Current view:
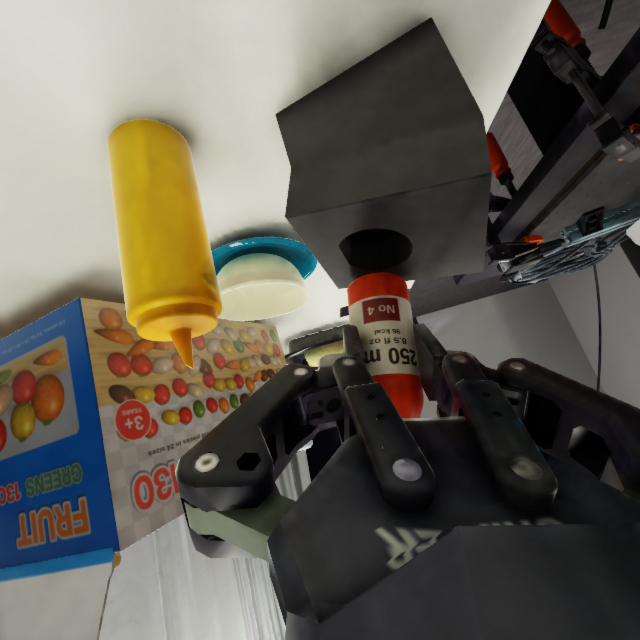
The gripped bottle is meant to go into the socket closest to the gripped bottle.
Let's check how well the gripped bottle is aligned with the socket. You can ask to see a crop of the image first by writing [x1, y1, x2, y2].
[250, 150, 550, 450]
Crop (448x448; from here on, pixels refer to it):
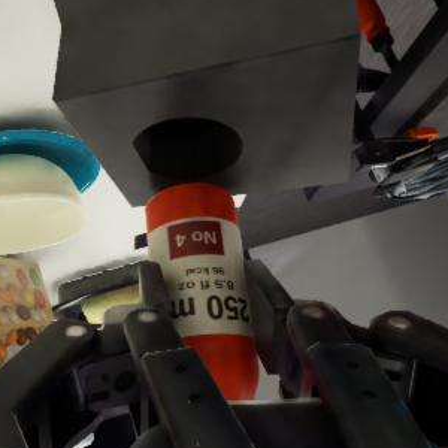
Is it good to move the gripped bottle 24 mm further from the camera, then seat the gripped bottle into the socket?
Not yet. That move goes the wrong way. Tilt the gripped bottle's rear end 6° to the left, pivoting on its leading end. Move the gripped bottle 24 mm nearer to the camera. Then push it straight in.
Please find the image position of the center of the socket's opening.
(185, 151)
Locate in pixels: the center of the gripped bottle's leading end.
(187, 202)
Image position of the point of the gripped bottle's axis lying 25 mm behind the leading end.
(195, 265)
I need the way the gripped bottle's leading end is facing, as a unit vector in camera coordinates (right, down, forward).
[-0.04, -0.92, 0.40]
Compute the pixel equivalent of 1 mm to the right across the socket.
3.1
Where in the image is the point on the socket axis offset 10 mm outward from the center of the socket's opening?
(185, 178)
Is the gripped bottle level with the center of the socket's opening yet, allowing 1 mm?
No
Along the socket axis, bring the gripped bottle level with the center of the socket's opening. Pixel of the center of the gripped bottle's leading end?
(187, 187)
